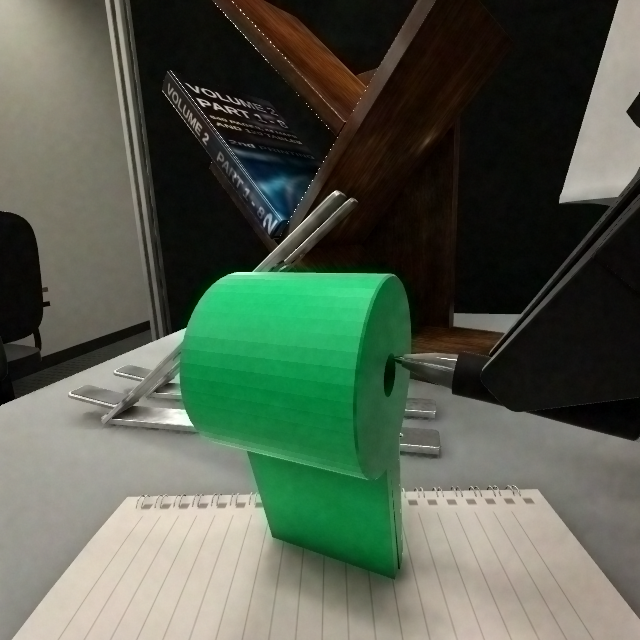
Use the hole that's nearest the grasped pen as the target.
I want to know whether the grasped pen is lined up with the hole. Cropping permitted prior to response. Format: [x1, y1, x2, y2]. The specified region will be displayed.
[370, 310, 510, 450]
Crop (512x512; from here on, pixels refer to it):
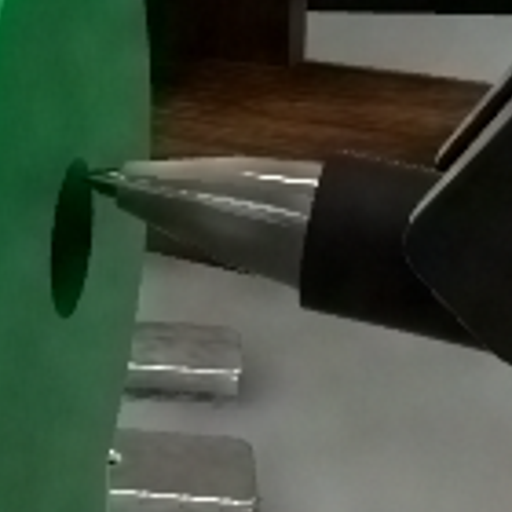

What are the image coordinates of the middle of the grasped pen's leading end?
(83, 176)

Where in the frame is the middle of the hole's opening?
(72, 237)

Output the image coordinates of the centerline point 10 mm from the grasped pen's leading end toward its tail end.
(219, 206)

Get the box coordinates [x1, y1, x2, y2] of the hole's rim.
[50, 157, 93, 319]

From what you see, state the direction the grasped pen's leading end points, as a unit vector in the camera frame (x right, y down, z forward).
[-0.87, -0.17, 0.46]

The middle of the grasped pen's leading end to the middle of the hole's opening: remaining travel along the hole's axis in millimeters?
1 mm

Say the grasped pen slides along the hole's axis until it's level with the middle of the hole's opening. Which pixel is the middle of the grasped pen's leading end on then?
(69, 175)

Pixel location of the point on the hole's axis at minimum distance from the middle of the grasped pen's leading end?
(87, 239)

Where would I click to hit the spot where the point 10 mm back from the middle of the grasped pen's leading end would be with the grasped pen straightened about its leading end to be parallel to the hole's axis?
(222, 191)

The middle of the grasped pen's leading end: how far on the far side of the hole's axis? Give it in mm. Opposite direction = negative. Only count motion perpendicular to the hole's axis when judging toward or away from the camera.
-3

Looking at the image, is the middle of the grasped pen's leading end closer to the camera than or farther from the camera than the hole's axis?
Closer

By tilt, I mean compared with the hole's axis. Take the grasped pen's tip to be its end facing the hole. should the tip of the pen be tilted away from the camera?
no

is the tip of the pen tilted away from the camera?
yes

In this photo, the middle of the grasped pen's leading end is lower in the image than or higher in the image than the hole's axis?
Higher

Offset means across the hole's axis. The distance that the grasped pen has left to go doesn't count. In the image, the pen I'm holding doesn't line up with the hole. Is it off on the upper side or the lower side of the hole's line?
upper
